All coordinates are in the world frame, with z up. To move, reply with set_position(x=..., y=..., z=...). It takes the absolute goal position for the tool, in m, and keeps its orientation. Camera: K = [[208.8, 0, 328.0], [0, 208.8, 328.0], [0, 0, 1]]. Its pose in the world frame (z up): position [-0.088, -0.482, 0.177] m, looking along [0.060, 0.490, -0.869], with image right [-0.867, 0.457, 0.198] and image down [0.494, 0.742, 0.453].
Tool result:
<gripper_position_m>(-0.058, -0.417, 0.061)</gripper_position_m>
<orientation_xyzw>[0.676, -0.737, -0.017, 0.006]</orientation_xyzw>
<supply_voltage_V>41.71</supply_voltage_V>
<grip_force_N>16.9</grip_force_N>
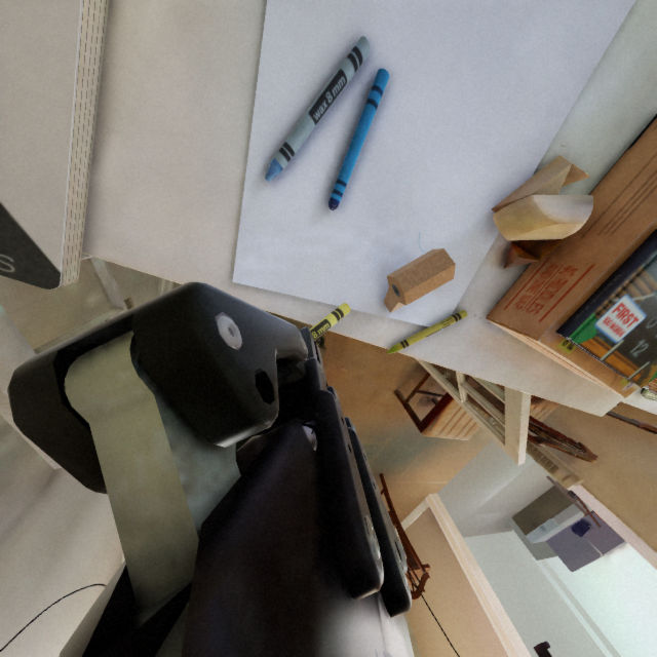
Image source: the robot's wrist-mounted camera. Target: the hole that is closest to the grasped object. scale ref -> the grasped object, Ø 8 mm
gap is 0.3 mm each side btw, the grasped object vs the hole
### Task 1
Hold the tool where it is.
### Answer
set_position(x=-0.058, y=-0.417, z=0.061)
